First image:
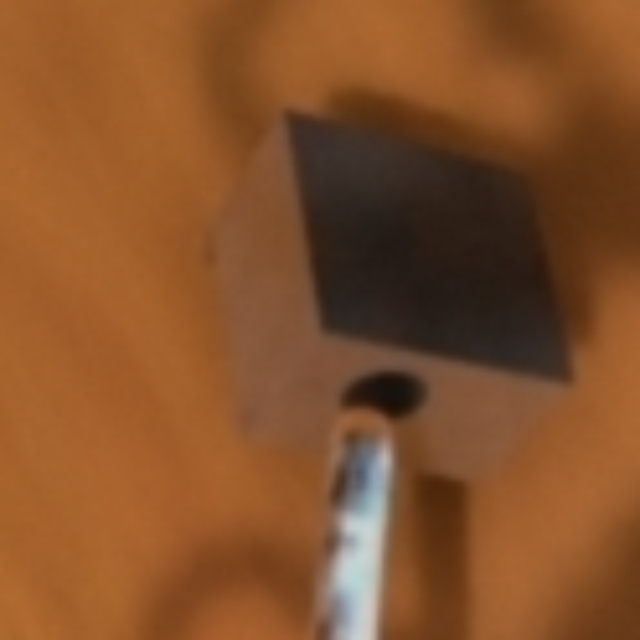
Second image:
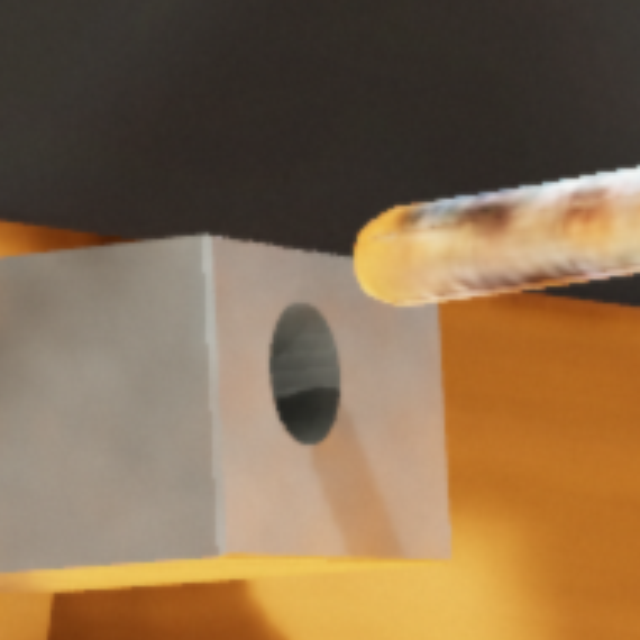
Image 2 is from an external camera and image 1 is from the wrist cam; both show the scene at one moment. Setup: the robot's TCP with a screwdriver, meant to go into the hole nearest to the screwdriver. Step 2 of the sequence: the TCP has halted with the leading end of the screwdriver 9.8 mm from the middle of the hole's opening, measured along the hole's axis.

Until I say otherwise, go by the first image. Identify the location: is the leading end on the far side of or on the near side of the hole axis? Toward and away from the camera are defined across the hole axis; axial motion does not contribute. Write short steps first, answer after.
The first image: leading end at (362, 422), hole at (384, 397)
The second image: leading end at (376, 260), hole at (305, 373)
Let g be the gap along the axis, d the offset away from the first image's camera, and s the offset to the right in the first image
s ≈ -2.9 mm
In the first image it looks 2.3 mm out along the axis: 0.81 g + 0.58 d = 2.3
In the second image it looks -7.0 mm across the axis (down is positive): 0.88 d - 0.47 s = -7.0
Solving: g = 9.6 mm, d = -9.5 mm
So: Near side
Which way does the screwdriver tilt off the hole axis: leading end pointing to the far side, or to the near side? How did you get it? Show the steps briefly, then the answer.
If it were straight, the screwdriver would be seen about 55° from end-on
It's seen about 50° from end-on
Its back end leans 55 - 50 = 5° to the near side, so its leading end points to the far side
So: Far side
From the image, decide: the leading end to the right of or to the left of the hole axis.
Left
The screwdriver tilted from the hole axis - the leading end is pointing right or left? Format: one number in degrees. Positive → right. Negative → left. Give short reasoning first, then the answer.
Leading end at (362, 422)
20 mm back along its center line: (358, 564)
If it were straight, that would be at (388, 571)
The difference has a component of 28.9 px left
At about 9.28 px/mm, that's 28.9 / 9.28 = 3.1 mm
Its back end leans asin(3.1 / 20) = 9° that way, so its leading end points right
So: 9
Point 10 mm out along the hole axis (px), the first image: (396, 466)
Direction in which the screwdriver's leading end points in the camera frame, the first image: [0.01, -0.82, 0.57]
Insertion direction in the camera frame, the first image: [-0.16, -0.85, 0.49]
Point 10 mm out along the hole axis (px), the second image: (435, 361)
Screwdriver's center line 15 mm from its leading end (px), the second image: (560, 236)
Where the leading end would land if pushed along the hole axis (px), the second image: (247, 274)
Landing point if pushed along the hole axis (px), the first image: (350, 353)
